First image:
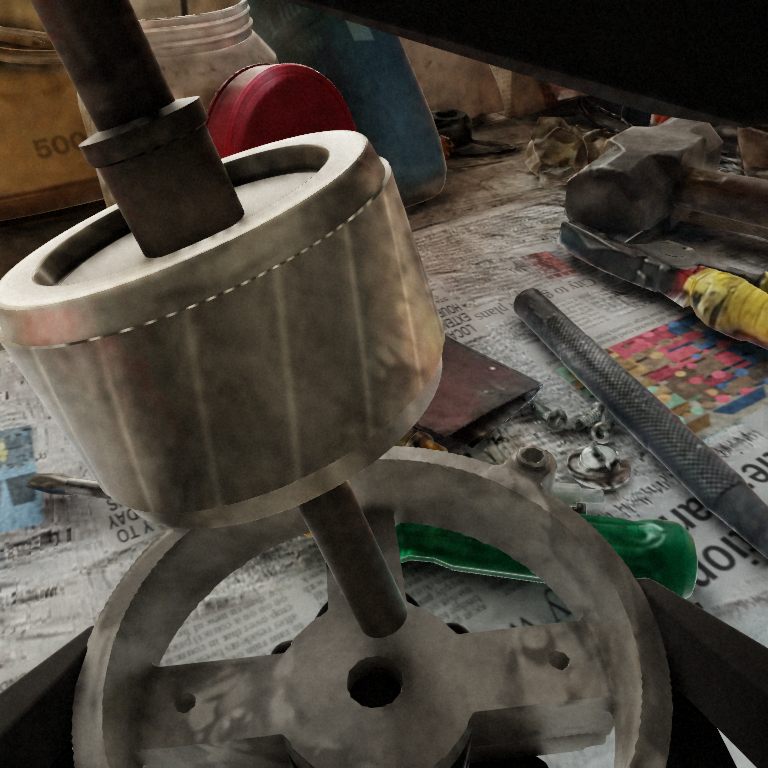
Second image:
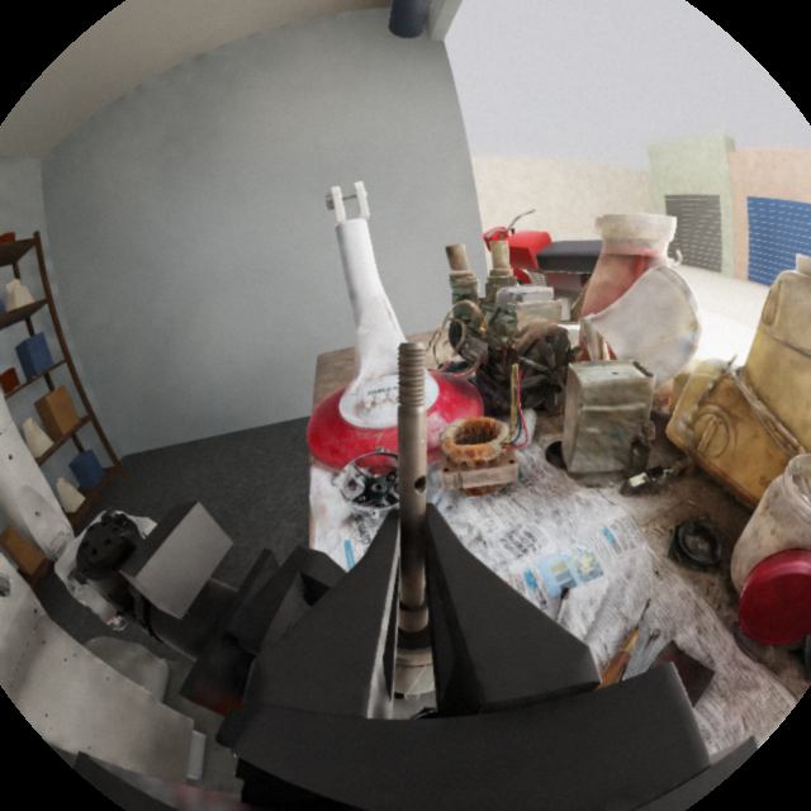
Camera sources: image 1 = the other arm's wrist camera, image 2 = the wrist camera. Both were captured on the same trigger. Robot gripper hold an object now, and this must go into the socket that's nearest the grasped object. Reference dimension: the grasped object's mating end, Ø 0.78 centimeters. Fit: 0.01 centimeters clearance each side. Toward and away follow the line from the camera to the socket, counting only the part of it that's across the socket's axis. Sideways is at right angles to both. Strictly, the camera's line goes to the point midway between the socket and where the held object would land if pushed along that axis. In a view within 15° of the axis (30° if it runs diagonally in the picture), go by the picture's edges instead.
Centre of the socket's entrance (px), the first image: (374, 681)
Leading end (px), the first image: (383, 616)
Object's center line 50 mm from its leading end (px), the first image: (250, 345)
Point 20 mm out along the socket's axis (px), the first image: (368, 595)
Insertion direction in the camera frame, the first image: [0.04, 0.81, 0.58]
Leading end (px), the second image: (411, 695)
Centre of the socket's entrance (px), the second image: (399, 692)
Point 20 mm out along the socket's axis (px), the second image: (392, 683)
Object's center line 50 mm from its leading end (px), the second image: (412, 642)
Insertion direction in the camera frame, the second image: [0.17, 0.88, 0.45]
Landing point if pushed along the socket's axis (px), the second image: (413, 697)
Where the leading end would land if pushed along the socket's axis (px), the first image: (384, 634)
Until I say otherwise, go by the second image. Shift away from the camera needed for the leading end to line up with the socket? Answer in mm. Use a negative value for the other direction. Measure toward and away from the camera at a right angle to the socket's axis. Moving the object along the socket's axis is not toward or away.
7.0
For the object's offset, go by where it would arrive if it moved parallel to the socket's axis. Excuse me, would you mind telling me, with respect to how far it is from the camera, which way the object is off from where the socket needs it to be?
Too near the camera
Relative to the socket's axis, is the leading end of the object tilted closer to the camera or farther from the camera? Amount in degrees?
Closer, 8°
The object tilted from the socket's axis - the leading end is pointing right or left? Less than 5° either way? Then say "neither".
Left
